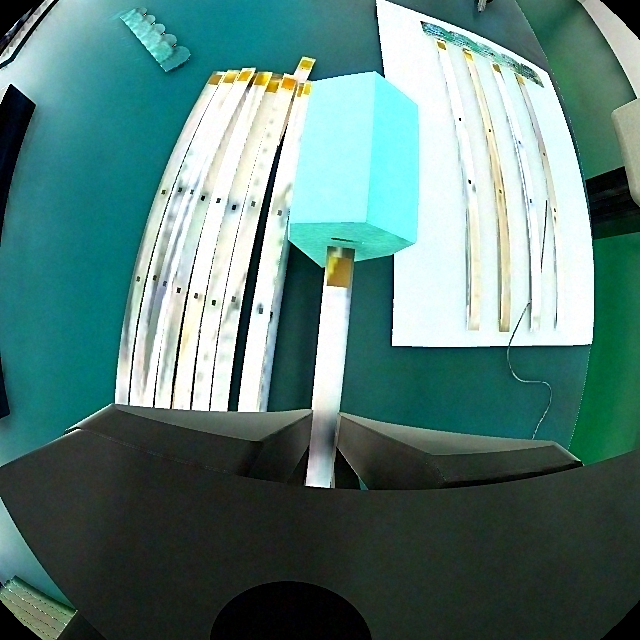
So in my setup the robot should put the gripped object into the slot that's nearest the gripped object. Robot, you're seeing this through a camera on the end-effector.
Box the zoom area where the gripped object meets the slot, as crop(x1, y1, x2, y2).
crop(300, 210, 420, 330)
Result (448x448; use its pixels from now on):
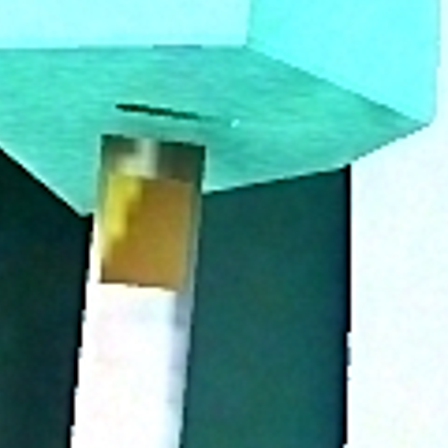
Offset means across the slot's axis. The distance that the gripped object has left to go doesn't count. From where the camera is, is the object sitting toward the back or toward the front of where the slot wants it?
back
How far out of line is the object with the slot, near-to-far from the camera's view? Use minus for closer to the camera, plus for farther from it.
+6 mm
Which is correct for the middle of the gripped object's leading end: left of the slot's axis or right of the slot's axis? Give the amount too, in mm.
2 mm left
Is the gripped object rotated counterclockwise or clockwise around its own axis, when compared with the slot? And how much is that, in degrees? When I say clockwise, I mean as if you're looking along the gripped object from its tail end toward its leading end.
7° counterclockwise
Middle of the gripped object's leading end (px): (153, 141)
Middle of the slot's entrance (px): (177, 114)
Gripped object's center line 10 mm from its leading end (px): (143, 253)
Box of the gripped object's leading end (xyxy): [101, 133, 206, 148]
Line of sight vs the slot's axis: 76°
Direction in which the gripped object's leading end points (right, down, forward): [0.10, -1.00, 0.00]
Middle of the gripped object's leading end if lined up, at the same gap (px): (176, 128)
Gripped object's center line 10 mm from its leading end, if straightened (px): (141, 254)
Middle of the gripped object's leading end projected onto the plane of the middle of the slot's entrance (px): (155, 128)
